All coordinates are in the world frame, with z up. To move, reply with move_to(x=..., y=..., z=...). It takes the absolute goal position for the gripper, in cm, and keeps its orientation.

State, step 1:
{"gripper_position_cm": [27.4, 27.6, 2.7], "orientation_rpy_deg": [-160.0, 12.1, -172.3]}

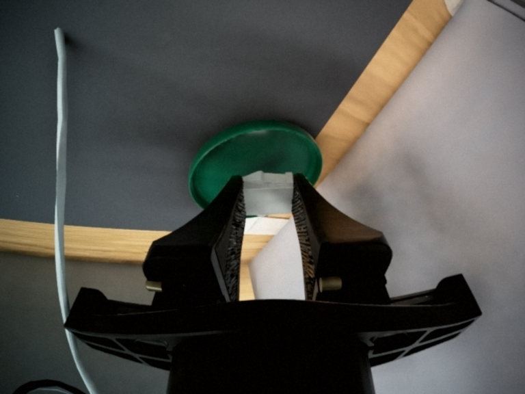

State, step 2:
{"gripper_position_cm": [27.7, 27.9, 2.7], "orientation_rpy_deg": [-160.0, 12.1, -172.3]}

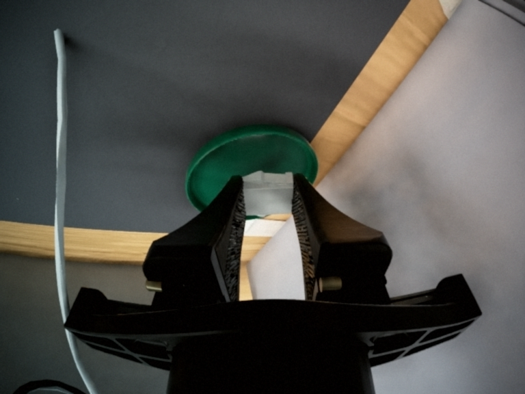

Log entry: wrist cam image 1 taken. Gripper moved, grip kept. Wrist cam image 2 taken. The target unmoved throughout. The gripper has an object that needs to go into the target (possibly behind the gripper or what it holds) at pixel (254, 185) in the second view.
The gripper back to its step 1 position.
move_to(x=27.4, y=27.6, z=2.7)

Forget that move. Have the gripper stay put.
move_to(x=27.7, y=27.9, z=2.7)
